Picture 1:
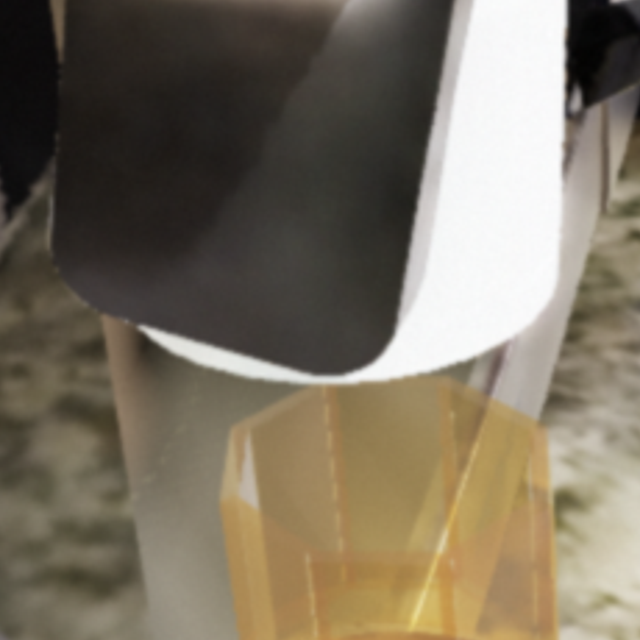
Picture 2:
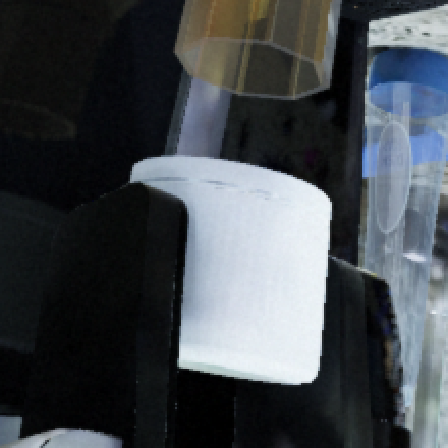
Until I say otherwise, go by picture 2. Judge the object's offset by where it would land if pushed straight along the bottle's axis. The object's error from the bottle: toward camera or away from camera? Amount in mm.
Away from camera, 2.7 mm.
